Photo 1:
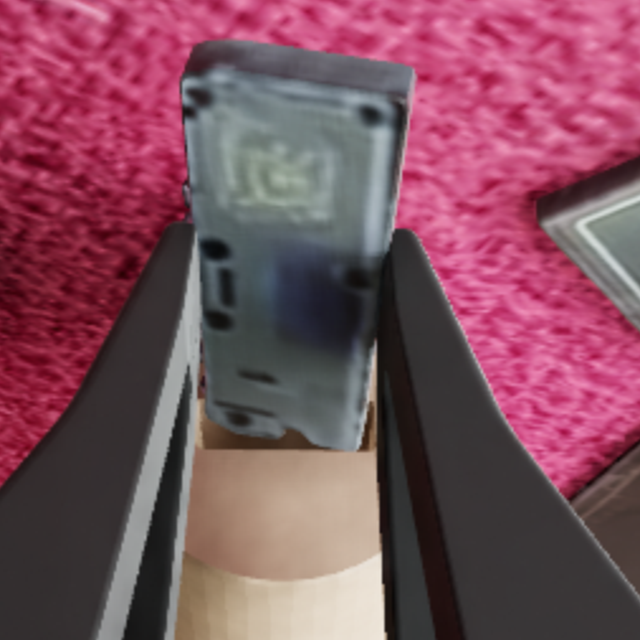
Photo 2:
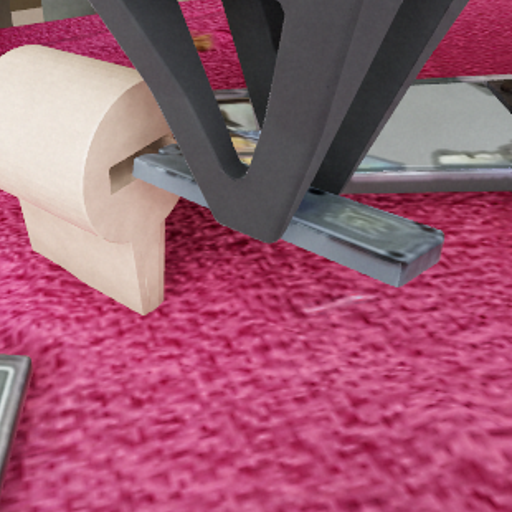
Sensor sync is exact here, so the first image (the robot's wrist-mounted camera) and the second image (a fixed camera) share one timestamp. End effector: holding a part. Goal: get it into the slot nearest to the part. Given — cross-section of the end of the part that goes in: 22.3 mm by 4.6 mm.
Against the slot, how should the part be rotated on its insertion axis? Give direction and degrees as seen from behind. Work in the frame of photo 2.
Anticlockwise 13°
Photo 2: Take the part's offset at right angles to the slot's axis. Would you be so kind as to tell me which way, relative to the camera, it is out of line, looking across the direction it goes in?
Toward the camera
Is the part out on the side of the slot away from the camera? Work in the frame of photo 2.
No
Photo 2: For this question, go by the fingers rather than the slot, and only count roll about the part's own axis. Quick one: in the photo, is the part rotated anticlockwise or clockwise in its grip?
It's rotated clockwise in its grip.
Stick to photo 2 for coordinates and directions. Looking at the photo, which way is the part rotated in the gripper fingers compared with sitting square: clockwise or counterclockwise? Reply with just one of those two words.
clockwise
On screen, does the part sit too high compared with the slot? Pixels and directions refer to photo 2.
Yes
